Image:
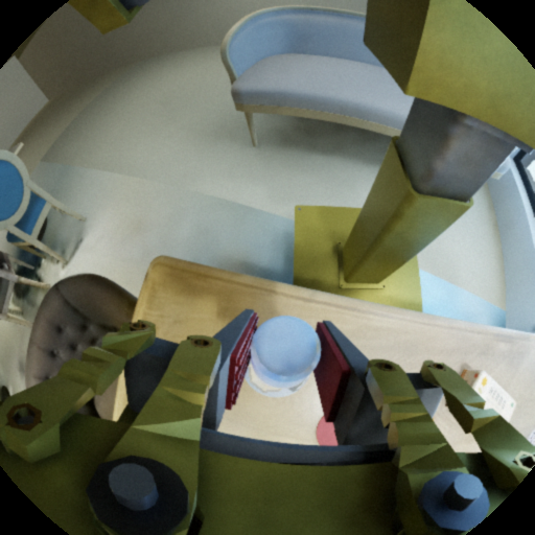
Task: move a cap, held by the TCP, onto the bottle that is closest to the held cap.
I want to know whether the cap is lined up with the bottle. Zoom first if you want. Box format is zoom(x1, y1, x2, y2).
zoom(210, 280, 360, 430)
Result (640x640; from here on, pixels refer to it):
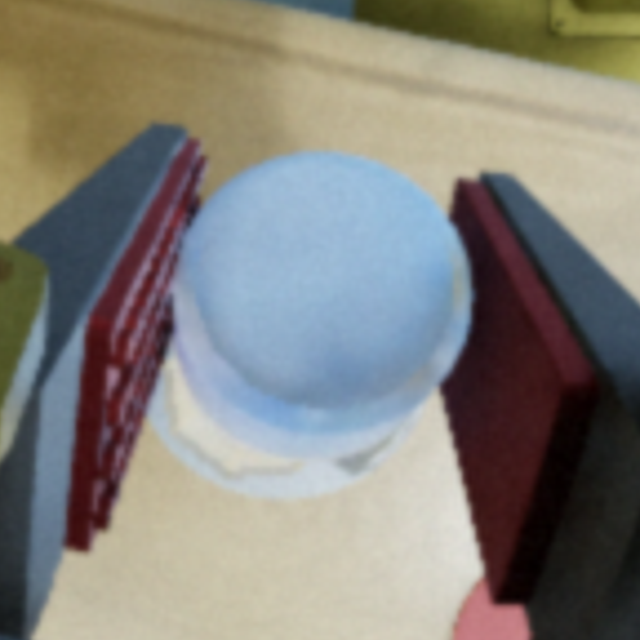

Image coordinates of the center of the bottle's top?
(251, 392)

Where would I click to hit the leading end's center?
(307, 335)

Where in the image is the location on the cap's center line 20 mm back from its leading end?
(324, 289)

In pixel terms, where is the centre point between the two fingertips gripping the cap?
(320, 244)

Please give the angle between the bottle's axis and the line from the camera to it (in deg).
10°

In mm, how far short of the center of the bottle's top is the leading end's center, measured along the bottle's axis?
Hard to tell from nearly end-on: roughly 5 to 20 mm. A side view would help.

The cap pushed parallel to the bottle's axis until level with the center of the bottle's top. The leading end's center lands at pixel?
(312, 325)

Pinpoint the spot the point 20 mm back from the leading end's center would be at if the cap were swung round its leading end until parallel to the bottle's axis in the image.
(299, 351)

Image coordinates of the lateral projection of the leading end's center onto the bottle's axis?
(238, 411)

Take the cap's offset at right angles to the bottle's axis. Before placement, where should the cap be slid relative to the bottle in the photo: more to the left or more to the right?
It should be slid more to the left.

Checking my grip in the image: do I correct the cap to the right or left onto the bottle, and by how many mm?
Left, 8.4 mm

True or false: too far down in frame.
False

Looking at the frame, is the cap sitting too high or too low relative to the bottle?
Too high

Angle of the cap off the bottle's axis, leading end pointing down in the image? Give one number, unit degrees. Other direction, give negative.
19

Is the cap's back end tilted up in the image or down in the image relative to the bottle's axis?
Up

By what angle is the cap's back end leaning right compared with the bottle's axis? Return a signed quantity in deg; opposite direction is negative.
7
